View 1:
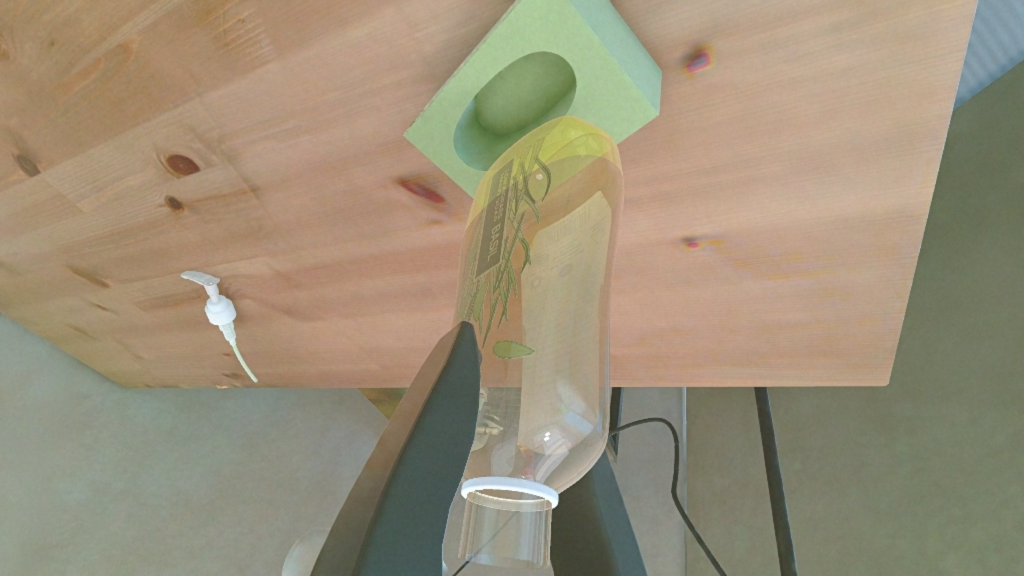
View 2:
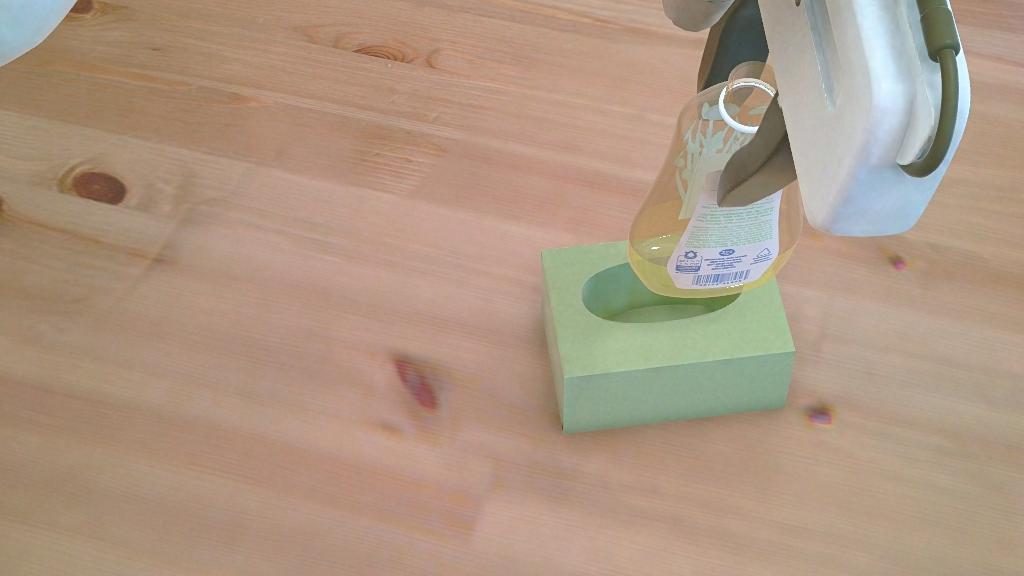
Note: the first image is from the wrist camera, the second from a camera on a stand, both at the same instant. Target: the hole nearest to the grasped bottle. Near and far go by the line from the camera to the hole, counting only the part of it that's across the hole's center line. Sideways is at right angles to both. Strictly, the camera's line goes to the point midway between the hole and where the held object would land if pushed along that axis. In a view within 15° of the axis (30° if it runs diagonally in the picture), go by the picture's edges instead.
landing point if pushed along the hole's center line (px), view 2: (700, 315)
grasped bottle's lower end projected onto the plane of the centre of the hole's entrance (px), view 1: (556, 126)
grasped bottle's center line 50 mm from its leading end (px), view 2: (721, 206)
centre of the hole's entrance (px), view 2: (662, 288)
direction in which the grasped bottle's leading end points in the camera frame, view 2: [-0.04, 0.48, 0.88]
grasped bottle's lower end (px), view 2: (706, 263)
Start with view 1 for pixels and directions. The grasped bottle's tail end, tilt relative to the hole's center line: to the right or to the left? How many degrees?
right, 9°
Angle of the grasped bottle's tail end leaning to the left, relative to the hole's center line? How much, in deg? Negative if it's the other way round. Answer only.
-9
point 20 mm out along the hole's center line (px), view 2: (664, 263)
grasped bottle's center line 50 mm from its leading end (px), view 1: (530, 261)
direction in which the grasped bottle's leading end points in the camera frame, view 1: [0.10, -0.79, 0.60]
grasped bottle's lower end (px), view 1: (539, 173)
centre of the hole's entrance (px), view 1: (509, 118)
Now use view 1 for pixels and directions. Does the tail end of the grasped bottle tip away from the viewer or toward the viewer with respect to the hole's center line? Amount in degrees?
away, 2°
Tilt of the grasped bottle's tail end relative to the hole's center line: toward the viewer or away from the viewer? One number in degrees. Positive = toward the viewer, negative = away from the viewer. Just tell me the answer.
-2
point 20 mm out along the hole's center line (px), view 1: (499, 138)
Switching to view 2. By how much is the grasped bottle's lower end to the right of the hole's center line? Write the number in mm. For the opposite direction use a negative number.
+19
